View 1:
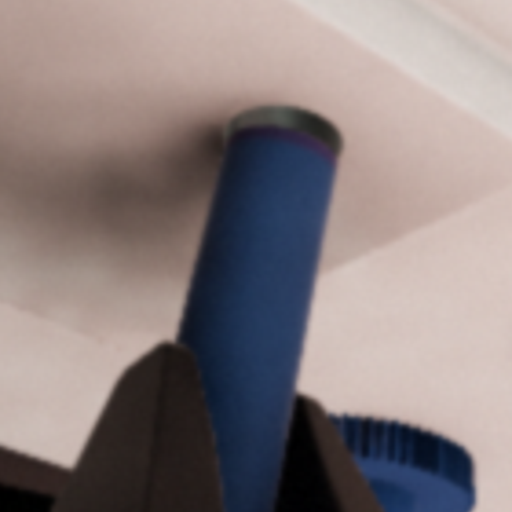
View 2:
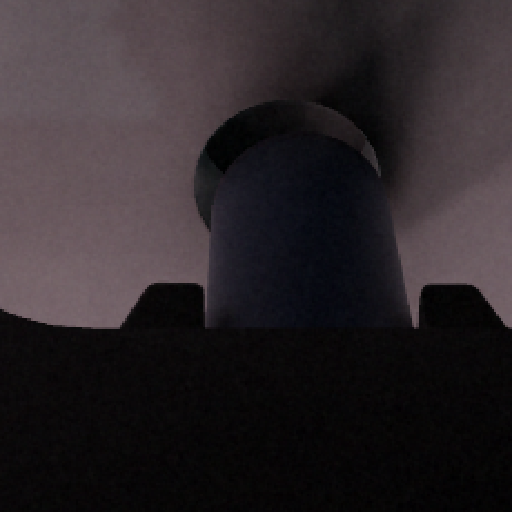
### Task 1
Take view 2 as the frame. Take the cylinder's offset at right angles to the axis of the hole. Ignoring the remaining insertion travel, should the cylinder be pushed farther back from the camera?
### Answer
No.
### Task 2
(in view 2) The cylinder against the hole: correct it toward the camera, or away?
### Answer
toward the camera
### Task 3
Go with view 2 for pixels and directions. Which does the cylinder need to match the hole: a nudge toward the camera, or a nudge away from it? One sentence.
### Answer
It needs a nudge toward the camera.
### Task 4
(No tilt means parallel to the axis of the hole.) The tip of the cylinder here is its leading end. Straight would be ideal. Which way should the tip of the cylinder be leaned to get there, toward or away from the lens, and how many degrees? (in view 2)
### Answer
Toward the lens, 10°
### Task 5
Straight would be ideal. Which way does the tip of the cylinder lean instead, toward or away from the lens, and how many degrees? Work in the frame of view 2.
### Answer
Away from the lens, 10°
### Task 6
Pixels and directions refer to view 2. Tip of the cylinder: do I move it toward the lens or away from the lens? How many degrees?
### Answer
Toward the lens, 10°
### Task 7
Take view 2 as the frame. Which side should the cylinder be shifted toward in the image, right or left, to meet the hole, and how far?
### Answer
Left, 1.0 mm
